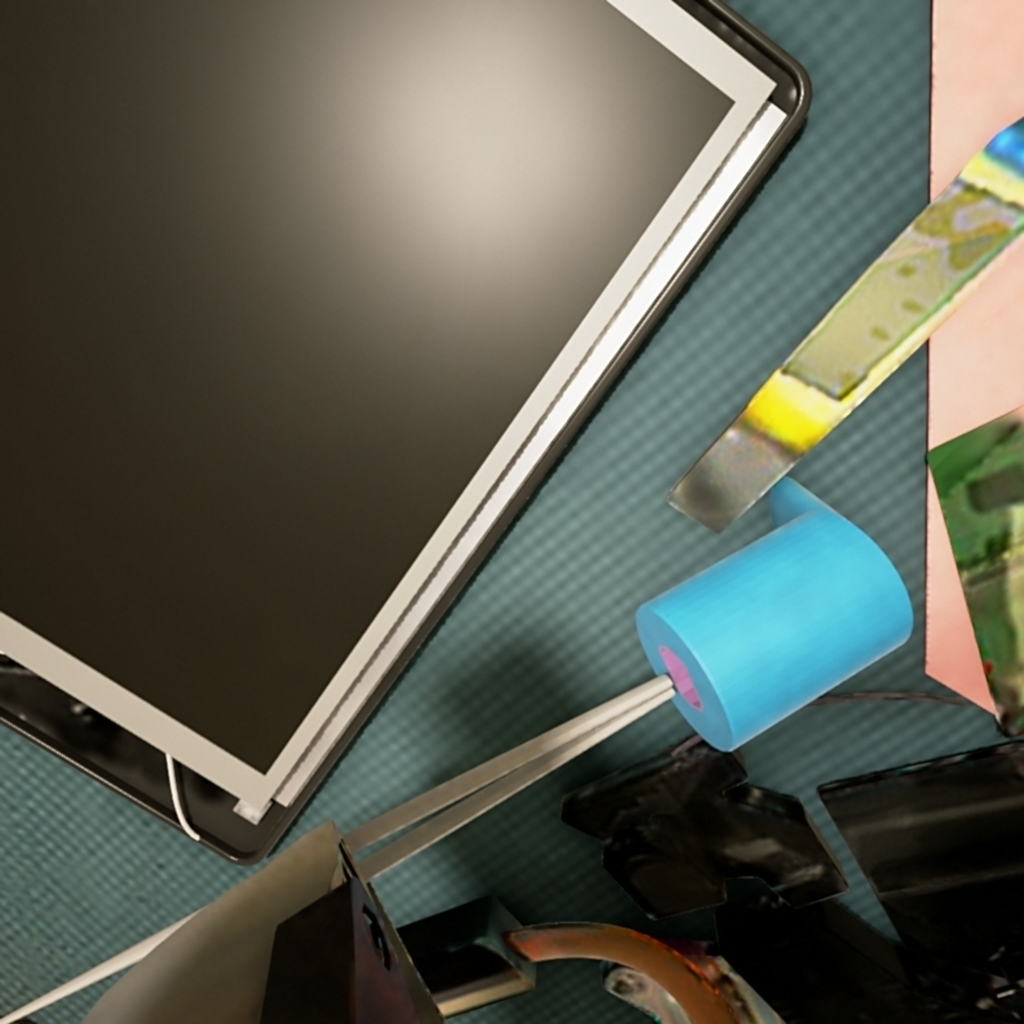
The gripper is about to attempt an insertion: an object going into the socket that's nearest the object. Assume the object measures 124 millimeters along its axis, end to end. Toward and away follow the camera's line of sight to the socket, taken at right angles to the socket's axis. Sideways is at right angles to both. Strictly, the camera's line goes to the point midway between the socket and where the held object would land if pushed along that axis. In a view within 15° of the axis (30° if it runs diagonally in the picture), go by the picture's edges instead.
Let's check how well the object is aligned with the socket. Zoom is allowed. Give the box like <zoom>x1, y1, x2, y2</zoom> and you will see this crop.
<zoom>500, 540, 760, 800</zoom>
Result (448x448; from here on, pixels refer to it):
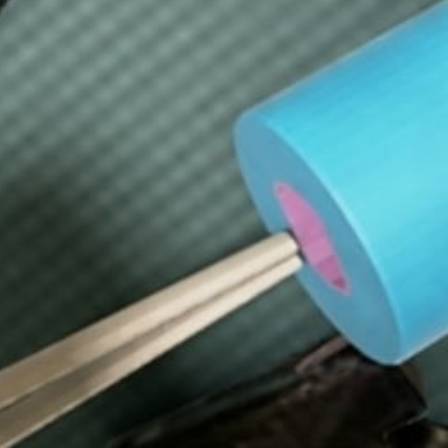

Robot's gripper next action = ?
Move the object 4.8 mm farther from the camera. Then guide it straight in.

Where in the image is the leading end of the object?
(292, 248)

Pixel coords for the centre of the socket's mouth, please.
(311, 237)

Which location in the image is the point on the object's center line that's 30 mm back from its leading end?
(20, 400)

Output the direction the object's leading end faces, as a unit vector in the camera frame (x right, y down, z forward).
[0.89, -0.43, 0.18]

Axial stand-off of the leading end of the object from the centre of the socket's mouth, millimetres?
3.5 mm

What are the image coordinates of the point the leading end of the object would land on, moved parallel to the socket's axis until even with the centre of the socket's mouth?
(322, 230)
